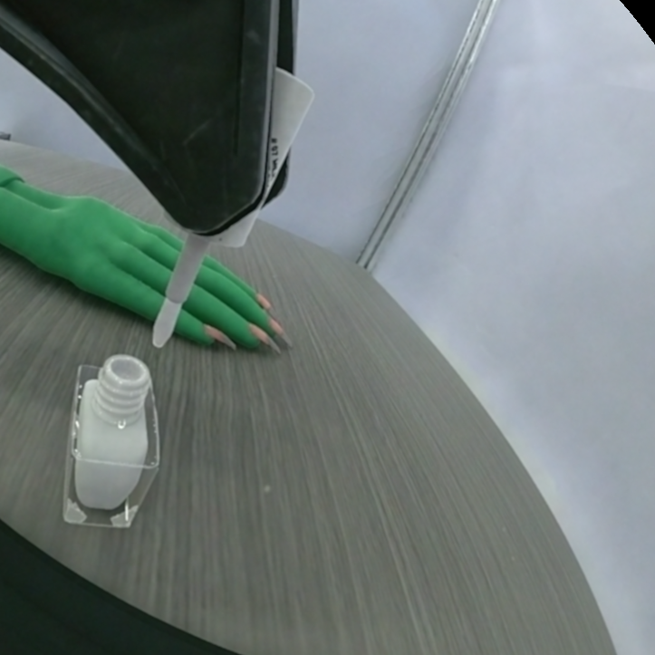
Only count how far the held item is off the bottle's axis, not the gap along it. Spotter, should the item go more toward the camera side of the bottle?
Yes

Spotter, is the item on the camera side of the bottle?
No

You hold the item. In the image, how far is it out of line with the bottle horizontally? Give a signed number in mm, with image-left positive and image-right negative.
-4.5 mm

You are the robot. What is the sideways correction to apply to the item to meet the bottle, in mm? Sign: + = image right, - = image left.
-4.5 mm

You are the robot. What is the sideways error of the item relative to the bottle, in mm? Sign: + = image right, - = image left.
+4.5 mm
